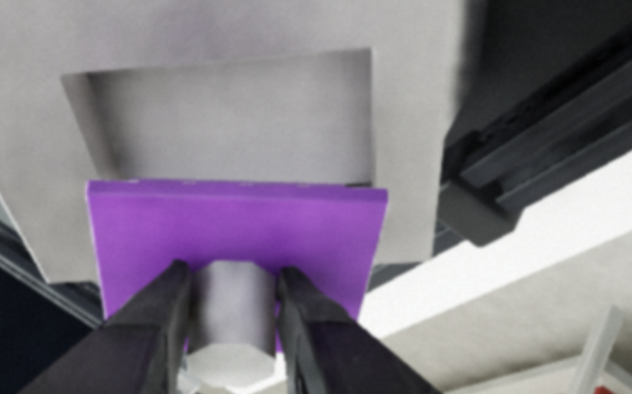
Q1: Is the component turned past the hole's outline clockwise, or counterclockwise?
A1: clockwise
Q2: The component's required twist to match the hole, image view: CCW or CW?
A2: CCW
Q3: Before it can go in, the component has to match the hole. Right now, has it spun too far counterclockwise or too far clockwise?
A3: clockwise
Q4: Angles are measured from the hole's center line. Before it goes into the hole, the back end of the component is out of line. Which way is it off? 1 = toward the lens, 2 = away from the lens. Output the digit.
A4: 1
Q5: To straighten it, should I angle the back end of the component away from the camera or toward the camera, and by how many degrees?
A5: Away from the camera, 3 degrees
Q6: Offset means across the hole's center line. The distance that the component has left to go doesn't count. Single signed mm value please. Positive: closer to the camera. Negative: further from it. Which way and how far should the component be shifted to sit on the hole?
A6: 6
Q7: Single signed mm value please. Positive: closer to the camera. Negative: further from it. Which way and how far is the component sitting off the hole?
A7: -6
